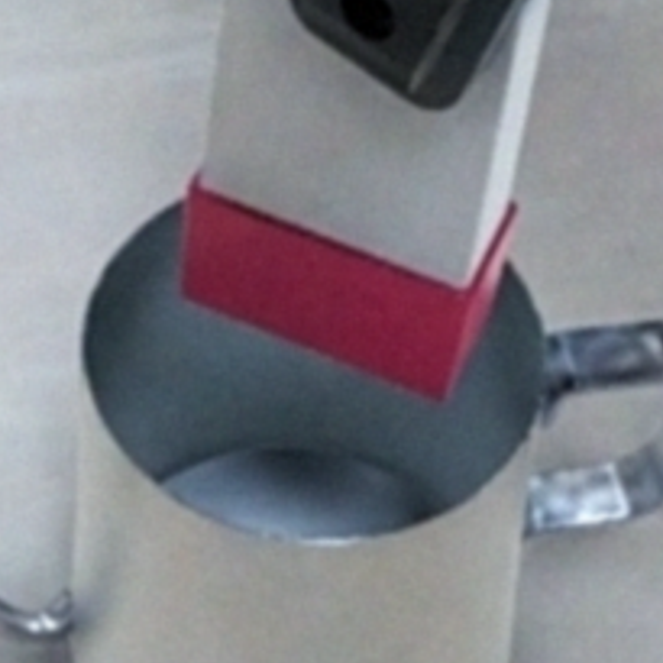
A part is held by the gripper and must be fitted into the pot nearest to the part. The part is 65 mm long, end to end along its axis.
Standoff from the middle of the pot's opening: 5 mm
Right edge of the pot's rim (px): x=543, y=365
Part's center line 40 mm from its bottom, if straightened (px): x=355, y=93
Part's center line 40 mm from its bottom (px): x=368, y=97
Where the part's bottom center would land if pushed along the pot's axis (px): x=331, y=327
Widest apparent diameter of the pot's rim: 457 px
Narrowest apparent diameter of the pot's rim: 362 px
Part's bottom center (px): x=334, y=303
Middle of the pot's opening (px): x=313, y=343
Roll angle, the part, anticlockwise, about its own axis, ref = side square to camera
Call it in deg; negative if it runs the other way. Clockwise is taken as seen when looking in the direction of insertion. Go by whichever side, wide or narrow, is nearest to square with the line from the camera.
-16
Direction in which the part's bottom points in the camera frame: [-0.03, 0.60, 0.80]
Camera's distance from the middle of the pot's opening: 26.1 cm
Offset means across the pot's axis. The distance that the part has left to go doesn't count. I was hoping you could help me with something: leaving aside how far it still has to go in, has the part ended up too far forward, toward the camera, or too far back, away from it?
back
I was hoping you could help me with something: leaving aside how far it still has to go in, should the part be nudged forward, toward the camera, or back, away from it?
forward
